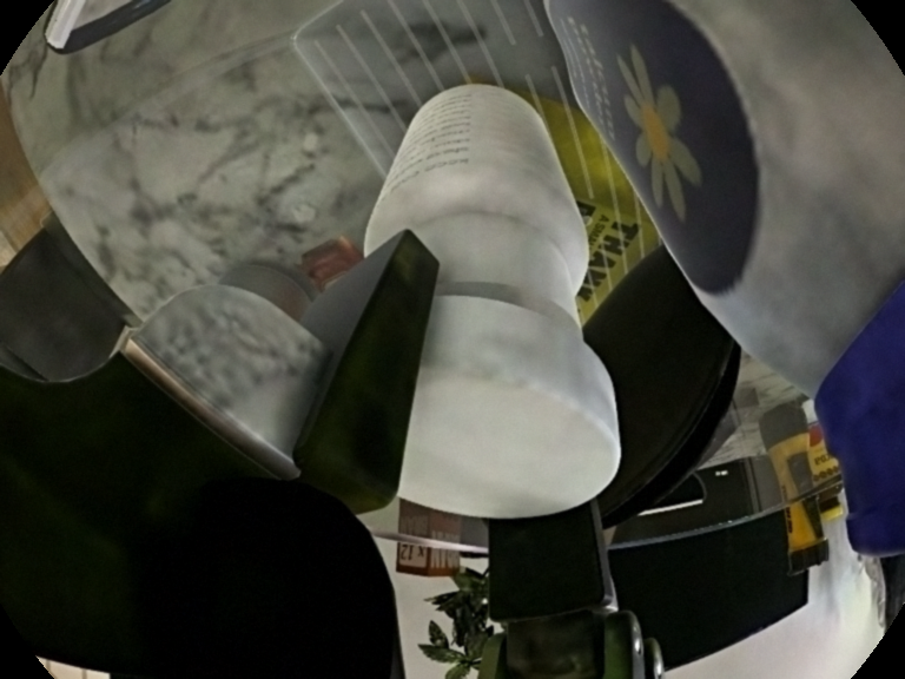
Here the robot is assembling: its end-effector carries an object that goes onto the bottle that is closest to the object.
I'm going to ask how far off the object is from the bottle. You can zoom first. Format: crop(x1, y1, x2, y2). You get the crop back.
crop(280, 150, 710, 580)
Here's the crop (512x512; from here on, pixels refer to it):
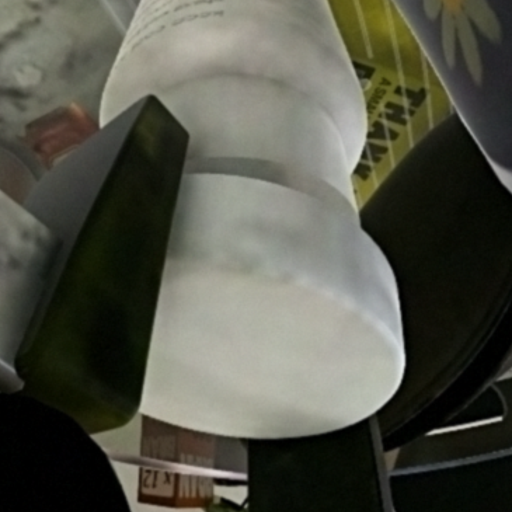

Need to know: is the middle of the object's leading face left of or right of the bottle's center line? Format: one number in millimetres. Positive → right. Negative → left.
-0.3

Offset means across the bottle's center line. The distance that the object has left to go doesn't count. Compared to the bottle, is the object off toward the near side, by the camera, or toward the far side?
Toward the near side, 1.9 mm.

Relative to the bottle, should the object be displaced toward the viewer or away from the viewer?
Away from the viewer

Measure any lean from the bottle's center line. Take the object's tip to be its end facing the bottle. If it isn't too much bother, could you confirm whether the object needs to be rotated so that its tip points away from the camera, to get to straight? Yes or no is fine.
No

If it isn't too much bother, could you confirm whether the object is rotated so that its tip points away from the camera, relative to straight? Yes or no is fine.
Yes
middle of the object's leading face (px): [227, 307]
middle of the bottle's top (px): [231, 248]
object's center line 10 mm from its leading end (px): [214, 369]
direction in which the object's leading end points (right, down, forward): [0.20, -0.69, 0.70]
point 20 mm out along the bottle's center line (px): [227, 372]
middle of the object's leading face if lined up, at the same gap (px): [229, 312]
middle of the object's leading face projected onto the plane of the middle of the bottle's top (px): [230, 241]
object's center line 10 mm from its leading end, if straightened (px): [225, 375]
